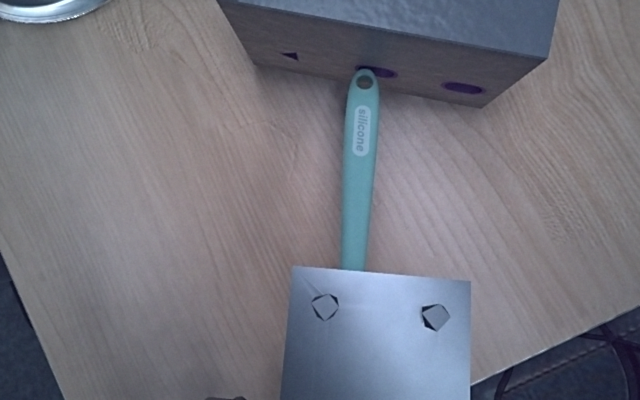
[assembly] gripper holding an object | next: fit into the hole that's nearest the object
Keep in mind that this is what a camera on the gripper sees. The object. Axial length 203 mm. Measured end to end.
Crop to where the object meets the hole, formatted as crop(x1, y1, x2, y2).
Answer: crop(290, 30, 430, 170)
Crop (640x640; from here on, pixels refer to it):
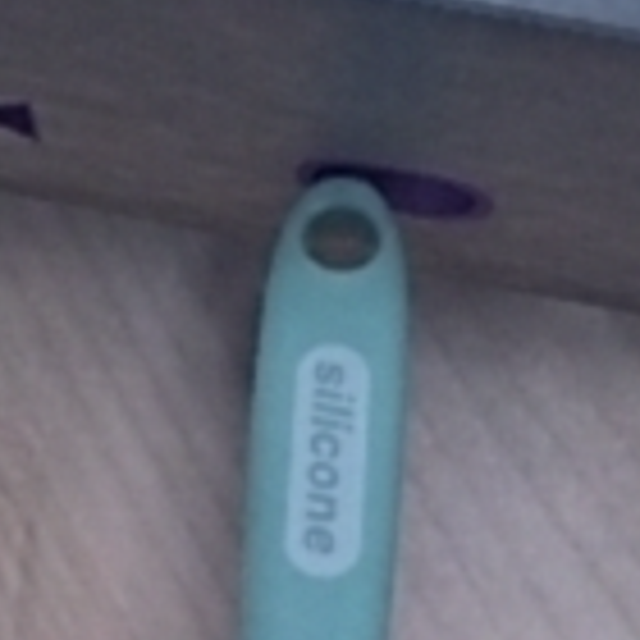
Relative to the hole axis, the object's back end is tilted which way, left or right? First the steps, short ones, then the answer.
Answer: Leading end at (343, 184)
30 mm back along its center line: (326, 454)
If it were straight, that would be at (282, 472)
The difference has a component of 40.2 px right
At about 10.13 px/mm, that's 40.2 / 10.13 = 4.0 mm
Its back end leans asin(4.0 / 30) = 8° that way, so its leading end points left
Final answer: Right
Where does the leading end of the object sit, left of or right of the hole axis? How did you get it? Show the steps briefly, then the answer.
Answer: Leading end at (343, 184), hole at (393, 191)
Gap along the axis ≈ 0.4 mm
Pushed straight in, it lands at (344, 181)
Its miss has a component of 50.4 px left
Scale that way ≈ 9.89 px/mm
Offset = 50.4 / 9.89 = 5.1 mm
Final answer: Left
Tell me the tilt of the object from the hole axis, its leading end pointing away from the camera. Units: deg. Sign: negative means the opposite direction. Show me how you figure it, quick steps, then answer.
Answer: If it were straight, the object would be seen about 69° from end-on
It's seen about 55° from end-on
Its back end leans 69 - 55 = 14° toward the camera, so its leading end points away from the camera
Final answer: 14
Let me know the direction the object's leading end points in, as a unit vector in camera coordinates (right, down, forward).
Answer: [0.09, -0.96, 0.27]
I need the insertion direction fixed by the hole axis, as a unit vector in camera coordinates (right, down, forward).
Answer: [0.21, -0.98, 0.02]
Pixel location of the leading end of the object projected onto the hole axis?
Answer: (393, 194)
